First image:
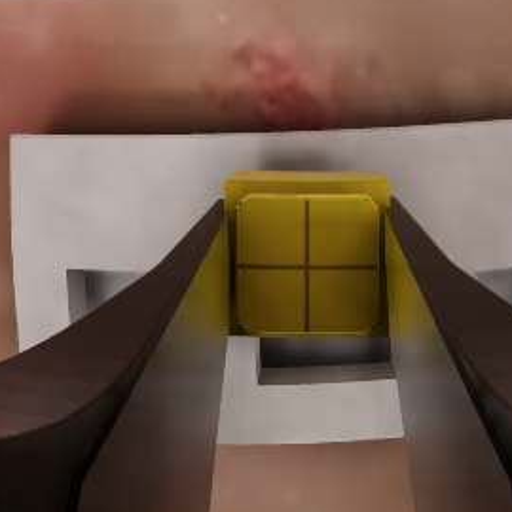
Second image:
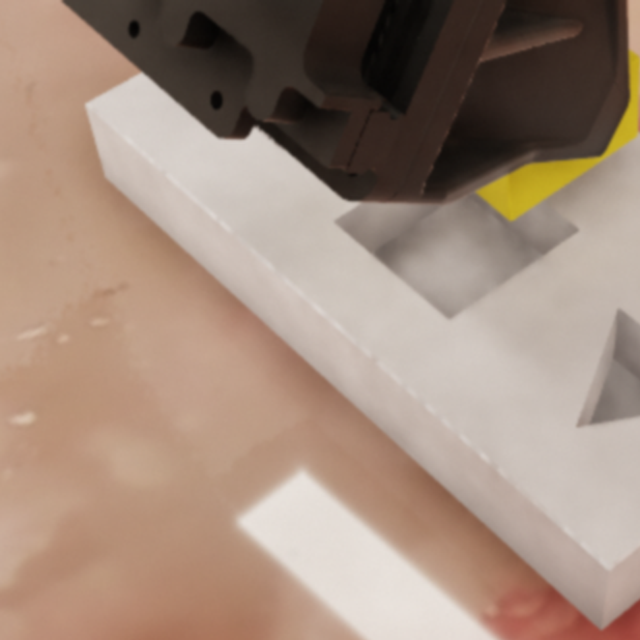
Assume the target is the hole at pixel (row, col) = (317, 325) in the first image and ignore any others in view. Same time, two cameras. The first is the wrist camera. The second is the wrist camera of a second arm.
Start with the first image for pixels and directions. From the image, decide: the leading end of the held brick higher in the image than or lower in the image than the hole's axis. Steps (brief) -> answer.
Leading end at [308, 242], hole at [325, 317]
Gap along the axis ≈ 8.7 mm
Pushed straight in, it lands at [307, 238]
Its miss has a component of 79.7 px up in the image
Scale that way ≈ 4.14 px/mm
Offset = 79.7 / 4.14 = 19.3 mm
Answer: higher
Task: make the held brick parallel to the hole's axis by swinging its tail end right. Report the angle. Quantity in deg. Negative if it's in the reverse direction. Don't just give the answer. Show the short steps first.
Leading end at [308, 242]
20 mm back along its center line: [307, 262]
If it were straight, that would be at [308, 255]
The difference has a component of 1.9 px left
At about 5.27 px/mm, that's 1.9 / 5.27 = 0.4 mm
Its tail end leans asin(0.4 / 20) = 1° that way, so its leading end points right
Answer: 1
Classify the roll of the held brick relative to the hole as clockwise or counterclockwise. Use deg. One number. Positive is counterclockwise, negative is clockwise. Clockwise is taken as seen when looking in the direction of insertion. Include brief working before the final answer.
Across its leading end, its midline runs from [235, 241] to [380, 242]
Matched to the hole, that would run from [235, 244] to [380, 239]
So it's rolled about 3° clockwise
Answer: -3
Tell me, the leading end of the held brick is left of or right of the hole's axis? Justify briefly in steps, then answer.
Leading end at [308, 242], hole at [325, 317]
Gap along the axis ≈ 8.7 mm
Pushed straight in, it lands at [307, 238]
Its miss has a component of 17.4 px left
Scale that way ≈ 4.33 px/mm
Offset = 17.4 / 4.33 = 4.0 mm
Answer: left
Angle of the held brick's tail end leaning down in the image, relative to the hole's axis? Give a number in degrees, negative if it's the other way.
4
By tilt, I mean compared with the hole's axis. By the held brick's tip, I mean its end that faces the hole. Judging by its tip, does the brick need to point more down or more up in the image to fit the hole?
down
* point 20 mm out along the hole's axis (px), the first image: [328, 339]
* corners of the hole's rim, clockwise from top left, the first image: [249, 251], [393, 244], [399, 378], [257, 385]
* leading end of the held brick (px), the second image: [520, 134]
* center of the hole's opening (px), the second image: [456, 225]
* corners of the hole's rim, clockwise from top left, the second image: [332, 221], [463, 139], [580, 230], [449, 320]
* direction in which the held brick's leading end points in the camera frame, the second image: [0.06, 0.51, 0.86]
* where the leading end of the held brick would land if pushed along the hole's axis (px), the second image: [519, 168]
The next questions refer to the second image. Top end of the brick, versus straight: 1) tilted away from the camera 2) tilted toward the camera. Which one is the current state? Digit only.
2
